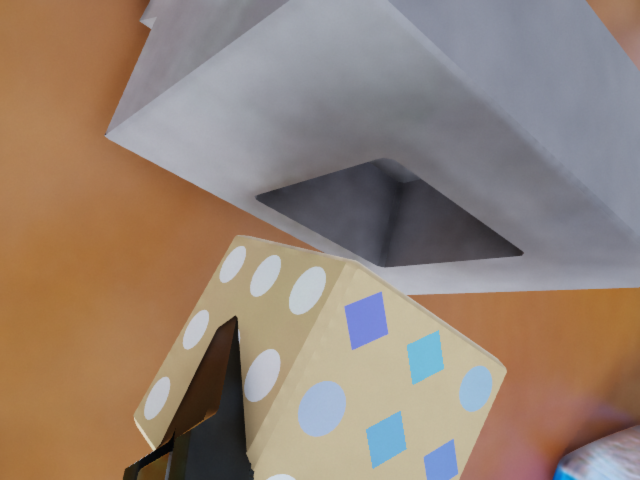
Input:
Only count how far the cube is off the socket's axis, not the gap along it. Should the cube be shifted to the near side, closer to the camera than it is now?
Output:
No
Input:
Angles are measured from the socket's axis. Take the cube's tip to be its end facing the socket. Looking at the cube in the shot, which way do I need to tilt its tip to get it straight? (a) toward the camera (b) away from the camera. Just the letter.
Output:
b
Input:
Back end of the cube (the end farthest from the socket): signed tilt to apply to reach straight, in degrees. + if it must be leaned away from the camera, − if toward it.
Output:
-6°
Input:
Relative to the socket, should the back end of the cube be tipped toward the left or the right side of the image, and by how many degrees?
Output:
Toward the right side, 13 degrees
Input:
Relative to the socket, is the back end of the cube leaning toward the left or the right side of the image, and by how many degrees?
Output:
Toward the left side, 13 degrees
